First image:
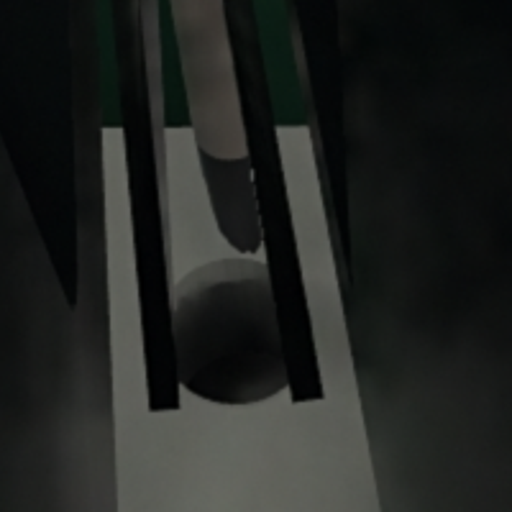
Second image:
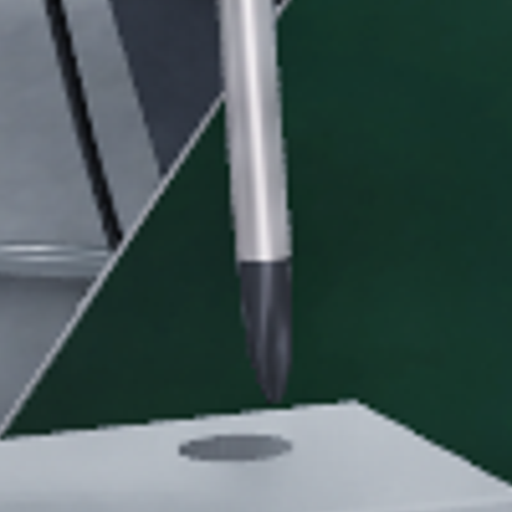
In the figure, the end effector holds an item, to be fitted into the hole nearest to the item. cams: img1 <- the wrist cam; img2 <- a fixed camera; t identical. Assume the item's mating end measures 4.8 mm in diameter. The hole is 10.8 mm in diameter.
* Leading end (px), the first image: [248, 247]
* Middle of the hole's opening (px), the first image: [234, 328]
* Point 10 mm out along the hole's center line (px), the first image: [223, 250]
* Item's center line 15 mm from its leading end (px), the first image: [229, 116]
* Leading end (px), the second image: [273, 401]
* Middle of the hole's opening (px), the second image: [235, 447]
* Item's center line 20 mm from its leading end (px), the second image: [260, 193]
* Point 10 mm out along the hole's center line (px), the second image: [227, 346]
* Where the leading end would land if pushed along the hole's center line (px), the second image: [276, 446]
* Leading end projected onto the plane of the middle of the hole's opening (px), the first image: [253, 281]
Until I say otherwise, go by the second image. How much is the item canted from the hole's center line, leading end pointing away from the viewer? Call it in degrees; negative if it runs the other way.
-1
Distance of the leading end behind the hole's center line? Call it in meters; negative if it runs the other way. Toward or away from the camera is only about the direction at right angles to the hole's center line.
-0.0002
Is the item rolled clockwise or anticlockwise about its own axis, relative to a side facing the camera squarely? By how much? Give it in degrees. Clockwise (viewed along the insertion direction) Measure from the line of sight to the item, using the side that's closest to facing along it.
Hard to tell from this view: probably between 9° anticlockwise and 55° anticlockwise. I'd look again from closer, or from another side.
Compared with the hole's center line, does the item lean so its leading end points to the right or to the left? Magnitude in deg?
Left, 1°
